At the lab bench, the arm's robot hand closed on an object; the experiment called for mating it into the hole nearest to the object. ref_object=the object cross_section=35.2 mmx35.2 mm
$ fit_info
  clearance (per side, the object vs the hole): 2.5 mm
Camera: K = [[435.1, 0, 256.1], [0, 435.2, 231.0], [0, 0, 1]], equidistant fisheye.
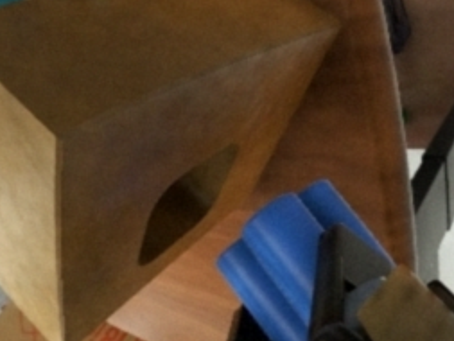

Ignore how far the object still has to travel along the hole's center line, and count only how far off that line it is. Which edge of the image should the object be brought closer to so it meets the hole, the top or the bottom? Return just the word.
bottom
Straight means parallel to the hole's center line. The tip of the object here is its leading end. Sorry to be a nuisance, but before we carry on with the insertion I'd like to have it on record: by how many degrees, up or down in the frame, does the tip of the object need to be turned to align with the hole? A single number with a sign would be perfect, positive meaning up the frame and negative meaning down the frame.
-13°
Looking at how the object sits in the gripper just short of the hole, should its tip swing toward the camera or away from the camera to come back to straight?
Its tip should swing 5° toward the camera.
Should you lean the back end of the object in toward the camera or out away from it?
away
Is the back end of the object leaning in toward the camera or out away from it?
toward
